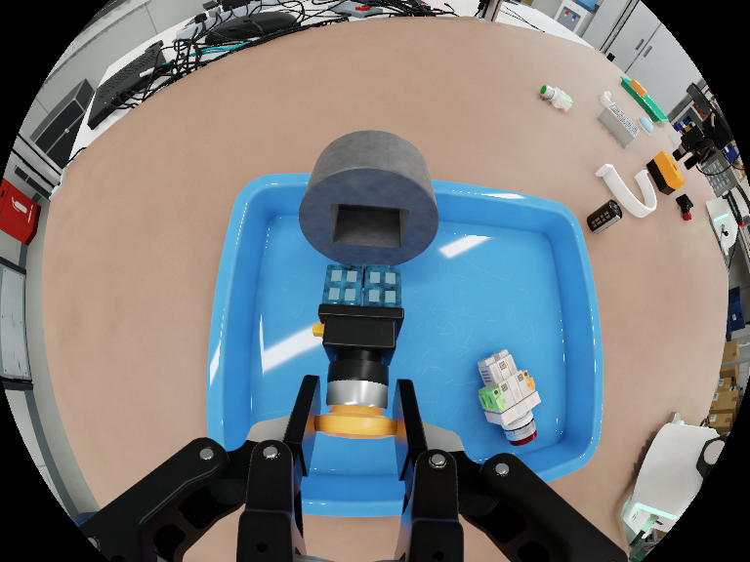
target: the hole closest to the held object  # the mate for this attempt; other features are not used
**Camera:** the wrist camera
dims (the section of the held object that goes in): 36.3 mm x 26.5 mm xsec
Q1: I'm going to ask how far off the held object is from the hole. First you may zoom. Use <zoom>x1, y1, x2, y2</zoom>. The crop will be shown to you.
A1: <zoom>190, 190, 540, 540</zoom>
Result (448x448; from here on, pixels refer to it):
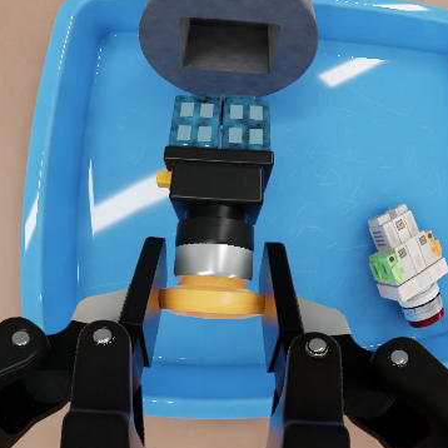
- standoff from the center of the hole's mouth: 23 mm
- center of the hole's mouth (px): [227, 47]
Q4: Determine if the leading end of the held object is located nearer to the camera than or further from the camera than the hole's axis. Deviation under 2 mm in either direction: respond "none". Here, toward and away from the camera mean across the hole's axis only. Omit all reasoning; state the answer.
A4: further
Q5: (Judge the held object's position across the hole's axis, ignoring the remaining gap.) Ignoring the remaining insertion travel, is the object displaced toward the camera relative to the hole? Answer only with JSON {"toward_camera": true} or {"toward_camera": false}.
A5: {"toward_camera": false}
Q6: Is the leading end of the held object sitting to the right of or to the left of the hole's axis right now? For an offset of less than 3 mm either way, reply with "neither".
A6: neither
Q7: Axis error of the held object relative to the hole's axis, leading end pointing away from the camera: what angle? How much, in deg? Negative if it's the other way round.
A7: -1
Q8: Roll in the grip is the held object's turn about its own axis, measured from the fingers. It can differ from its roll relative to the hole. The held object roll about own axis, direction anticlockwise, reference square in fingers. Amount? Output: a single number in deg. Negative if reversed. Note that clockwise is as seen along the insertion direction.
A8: 2
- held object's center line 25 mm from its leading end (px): [219, 162]
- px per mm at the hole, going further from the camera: 1.7
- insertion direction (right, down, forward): [0.03, -0.83, 0.56]
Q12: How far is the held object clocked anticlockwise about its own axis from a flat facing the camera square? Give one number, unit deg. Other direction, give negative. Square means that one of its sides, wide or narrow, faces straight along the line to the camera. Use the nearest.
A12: 2
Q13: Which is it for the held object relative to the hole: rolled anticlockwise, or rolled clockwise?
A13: anticlockwise
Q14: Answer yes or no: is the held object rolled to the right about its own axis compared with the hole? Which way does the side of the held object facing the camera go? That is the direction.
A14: no
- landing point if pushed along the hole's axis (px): [225, 64]
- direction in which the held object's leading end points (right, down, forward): [0.03, -0.84, 0.55]
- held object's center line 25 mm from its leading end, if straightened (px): [219, 161]
